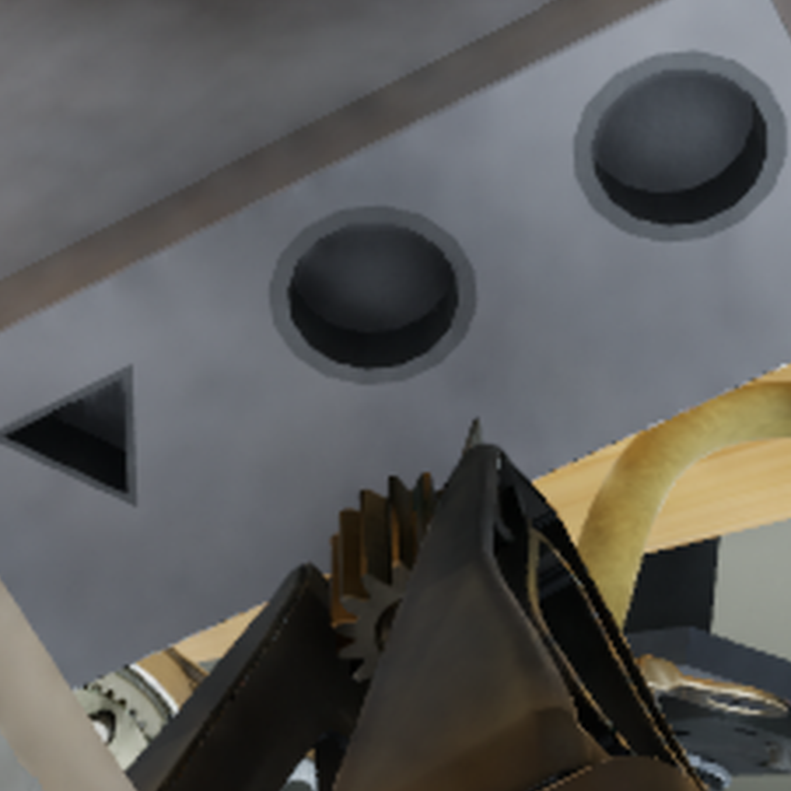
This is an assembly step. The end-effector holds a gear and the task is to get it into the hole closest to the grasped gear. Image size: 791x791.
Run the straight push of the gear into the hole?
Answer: No. Move the gear 3.7 mm to the left and 12.0 mm toward the viewer. Then guide it straight in.
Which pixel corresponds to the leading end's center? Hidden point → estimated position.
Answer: (417, 541)
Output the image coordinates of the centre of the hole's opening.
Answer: (373, 297)
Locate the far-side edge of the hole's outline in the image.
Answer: (376, 369)
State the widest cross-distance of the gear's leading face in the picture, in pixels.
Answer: 174 px
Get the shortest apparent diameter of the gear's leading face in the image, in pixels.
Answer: 137 px
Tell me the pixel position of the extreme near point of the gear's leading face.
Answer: (414, 470)
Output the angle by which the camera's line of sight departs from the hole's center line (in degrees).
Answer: 33°
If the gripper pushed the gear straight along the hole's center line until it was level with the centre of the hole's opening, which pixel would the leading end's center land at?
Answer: (407, 380)
